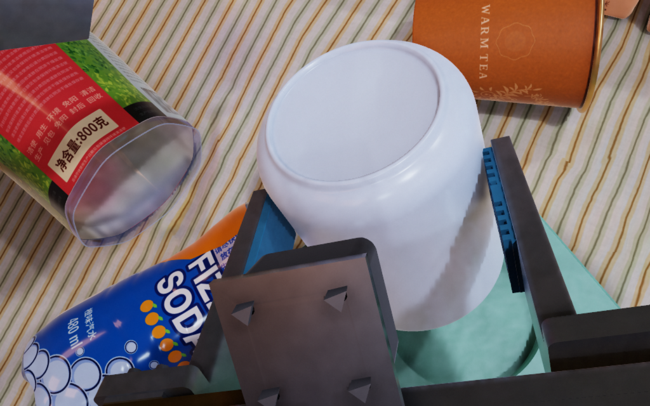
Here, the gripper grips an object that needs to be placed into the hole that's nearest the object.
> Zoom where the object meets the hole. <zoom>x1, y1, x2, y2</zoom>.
<zoom>240, 0, 640, 400</zoom>
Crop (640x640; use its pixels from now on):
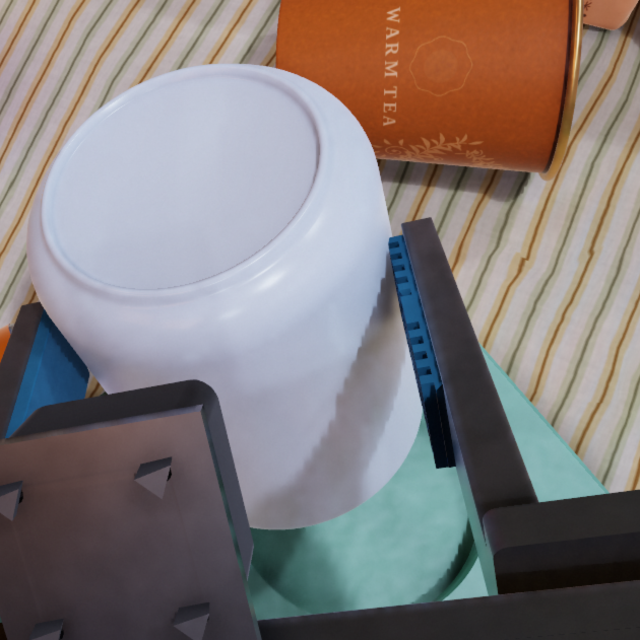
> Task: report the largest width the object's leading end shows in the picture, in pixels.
273
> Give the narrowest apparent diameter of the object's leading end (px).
238
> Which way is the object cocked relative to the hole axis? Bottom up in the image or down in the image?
down
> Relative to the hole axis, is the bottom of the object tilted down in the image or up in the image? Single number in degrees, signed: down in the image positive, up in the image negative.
16
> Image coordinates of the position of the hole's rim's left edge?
(228, 492)
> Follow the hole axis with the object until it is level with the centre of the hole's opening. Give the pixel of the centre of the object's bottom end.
(279, 422)
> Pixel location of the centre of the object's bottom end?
(282, 400)
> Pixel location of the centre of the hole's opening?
(356, 491)
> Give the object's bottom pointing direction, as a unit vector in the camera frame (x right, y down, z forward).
[0.34, 0.52, 0.78]
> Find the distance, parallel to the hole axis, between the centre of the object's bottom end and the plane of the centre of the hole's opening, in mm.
Hard to tell when looking along the axis: roughly 11 to 40 mm. A look from the side would help.
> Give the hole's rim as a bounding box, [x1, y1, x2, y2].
[229, 368, 489, 625]
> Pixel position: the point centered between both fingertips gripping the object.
(226, 307)
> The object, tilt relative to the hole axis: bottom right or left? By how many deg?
12° right
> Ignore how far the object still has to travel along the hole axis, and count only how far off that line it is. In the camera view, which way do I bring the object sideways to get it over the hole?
To the right
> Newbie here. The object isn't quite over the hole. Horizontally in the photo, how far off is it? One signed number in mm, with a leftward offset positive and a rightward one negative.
+22.0 mm
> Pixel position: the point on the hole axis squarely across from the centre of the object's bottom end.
(368, 478)
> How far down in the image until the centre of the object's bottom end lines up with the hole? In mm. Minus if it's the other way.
21.8
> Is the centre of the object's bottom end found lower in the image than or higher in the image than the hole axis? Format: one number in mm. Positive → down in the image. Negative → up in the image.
-21.8
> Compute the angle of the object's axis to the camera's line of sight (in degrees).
30
